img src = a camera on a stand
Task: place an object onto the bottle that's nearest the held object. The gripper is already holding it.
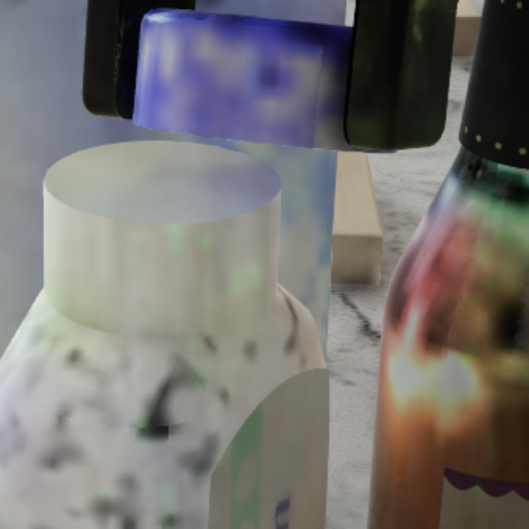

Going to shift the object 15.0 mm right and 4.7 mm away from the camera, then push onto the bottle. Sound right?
Not yet. That move goes the wrong way. Swing the object's upper end 3 deg left and 18 deg toward the camera, pivoting on its lower end. Shift the object 15.0 mm left and 4.7 mm away from the camera. Then guide it straight on.
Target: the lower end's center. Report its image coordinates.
(264, 139)
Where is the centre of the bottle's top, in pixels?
(162, 179)
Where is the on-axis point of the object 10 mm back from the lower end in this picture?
(271, 71)
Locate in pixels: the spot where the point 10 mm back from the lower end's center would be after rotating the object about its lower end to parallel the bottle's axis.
(268, 74)
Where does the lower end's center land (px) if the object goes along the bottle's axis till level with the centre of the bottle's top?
(261, 194)
